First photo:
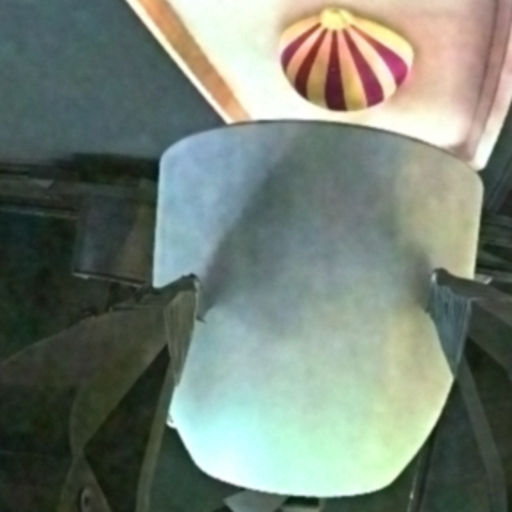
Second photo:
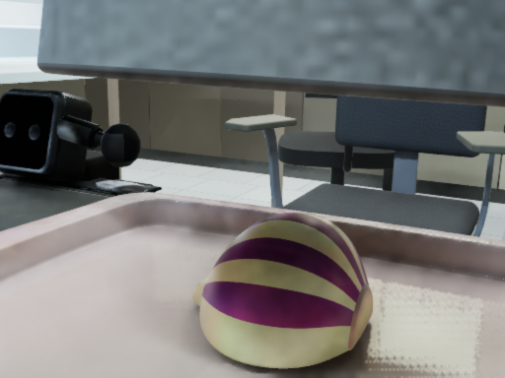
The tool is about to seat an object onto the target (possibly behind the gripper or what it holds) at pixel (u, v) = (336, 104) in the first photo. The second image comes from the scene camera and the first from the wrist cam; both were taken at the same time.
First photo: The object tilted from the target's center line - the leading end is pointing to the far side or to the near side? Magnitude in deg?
0°
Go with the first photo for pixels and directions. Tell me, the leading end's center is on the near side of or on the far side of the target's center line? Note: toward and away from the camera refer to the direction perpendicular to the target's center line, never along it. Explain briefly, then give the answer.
The first photo: leading end at [321, 181], target at [336, 104]
The second photo: leading end at [303, 93], target at [294, 219]
Let g be the gap along the axis, d the offset away from the first photo's camera, and s the offset to the right in the first photo
s ≈ -0.4 mm
In the first photo it looks 30.6 mm out along the axis: 0.9 g + 0.44 d = 30.6
In the second photo it looks 1.3 mm across the axis (right is positive): 0.84 d + 0.55 s = 1.3
Solving: g = 33.1 mm, d = 1.8 mm
So: Far side
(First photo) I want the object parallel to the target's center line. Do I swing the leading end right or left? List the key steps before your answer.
Leading end at [321, 181]
50 mm back along its center line: [310, 308]
If it were straight, that would be at [298, 307]
The difference has a component of 11.8 px right
At about 2.66 px/mm, that's 11.8 / 2.66 = 4.4 mm
Its rear end leans asin(4.4 / 50) = 5° that way, so its leading end points left
So: Right
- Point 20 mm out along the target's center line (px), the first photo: [328, 149]
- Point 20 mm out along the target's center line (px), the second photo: [296, 144]
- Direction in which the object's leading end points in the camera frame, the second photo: [-0.07, 0.98, 0.17]
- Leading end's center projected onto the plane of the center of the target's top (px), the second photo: [299, 220]
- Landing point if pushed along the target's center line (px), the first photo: [334, 106]
